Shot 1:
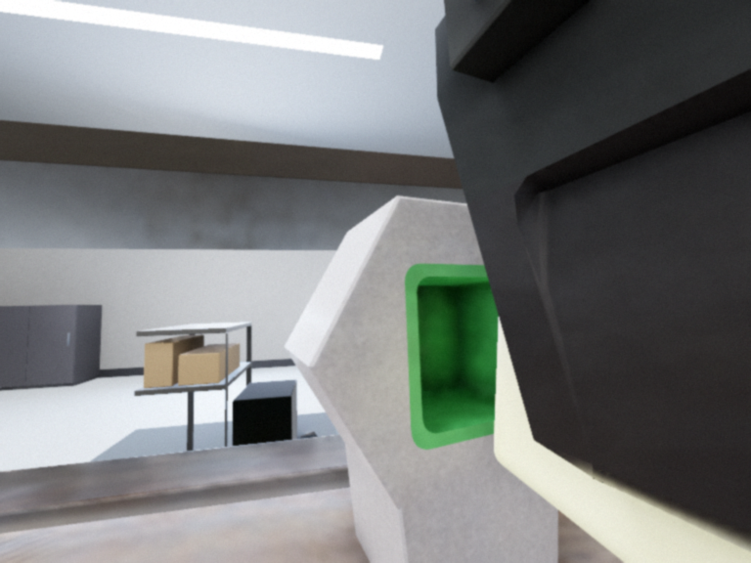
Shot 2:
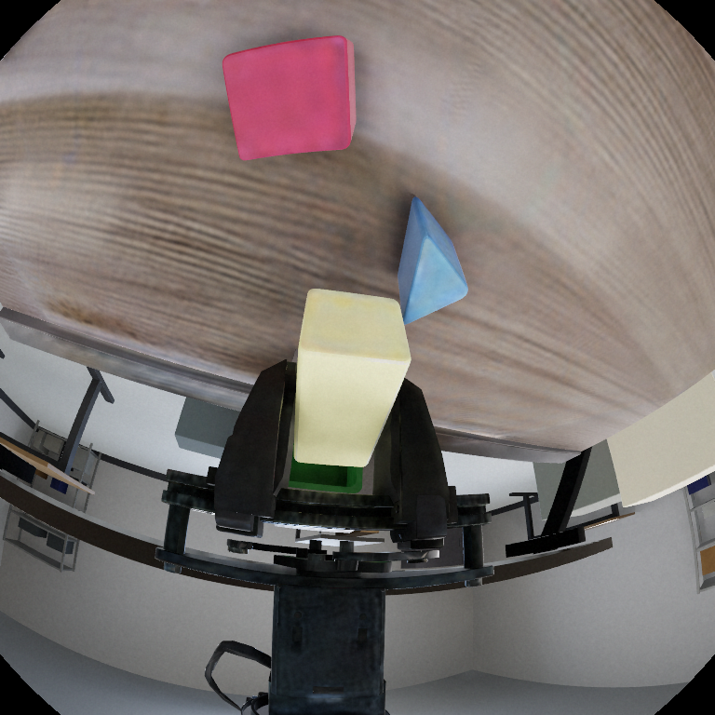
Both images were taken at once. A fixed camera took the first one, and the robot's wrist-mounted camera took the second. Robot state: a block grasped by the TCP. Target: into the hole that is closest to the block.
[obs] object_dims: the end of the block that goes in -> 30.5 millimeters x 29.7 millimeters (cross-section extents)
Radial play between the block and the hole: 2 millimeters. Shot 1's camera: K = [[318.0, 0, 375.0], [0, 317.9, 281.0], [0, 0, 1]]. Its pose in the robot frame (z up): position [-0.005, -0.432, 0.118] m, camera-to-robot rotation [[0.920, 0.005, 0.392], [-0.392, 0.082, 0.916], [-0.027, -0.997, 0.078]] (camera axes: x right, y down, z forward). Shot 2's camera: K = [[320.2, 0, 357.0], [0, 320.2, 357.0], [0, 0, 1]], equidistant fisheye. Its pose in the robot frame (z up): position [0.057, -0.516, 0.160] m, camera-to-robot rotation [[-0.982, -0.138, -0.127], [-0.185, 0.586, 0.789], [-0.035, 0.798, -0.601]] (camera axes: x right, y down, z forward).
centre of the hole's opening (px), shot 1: [480, 348]
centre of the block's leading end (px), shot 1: [557, 360]
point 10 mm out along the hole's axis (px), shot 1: [514, 353]
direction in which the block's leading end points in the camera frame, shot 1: [-0.40, -0.08, 0.91]
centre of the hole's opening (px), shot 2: [322, 449]
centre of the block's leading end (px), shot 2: [331, 434]
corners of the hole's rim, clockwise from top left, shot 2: [291, 413], [358, 421], [356, 487], [282, 480]
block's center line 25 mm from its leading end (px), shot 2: [339, 397]
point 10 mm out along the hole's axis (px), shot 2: [324, 442]
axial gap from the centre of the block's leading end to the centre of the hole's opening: 21.6 mm
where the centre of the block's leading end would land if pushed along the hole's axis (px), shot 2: [326, 451]
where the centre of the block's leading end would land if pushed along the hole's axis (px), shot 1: [473, 347]
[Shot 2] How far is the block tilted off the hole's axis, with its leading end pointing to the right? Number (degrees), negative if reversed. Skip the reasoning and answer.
2
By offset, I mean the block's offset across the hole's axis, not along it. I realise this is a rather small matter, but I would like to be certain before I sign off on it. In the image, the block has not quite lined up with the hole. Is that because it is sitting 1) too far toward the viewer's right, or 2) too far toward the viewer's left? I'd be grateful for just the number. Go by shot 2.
1
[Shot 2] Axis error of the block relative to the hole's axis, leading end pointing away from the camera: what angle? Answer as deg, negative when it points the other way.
-9
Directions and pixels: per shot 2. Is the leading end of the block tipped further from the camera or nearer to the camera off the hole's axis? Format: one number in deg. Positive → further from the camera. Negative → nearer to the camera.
-9
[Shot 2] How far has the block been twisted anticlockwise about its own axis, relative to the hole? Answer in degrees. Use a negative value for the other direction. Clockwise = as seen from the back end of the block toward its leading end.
1
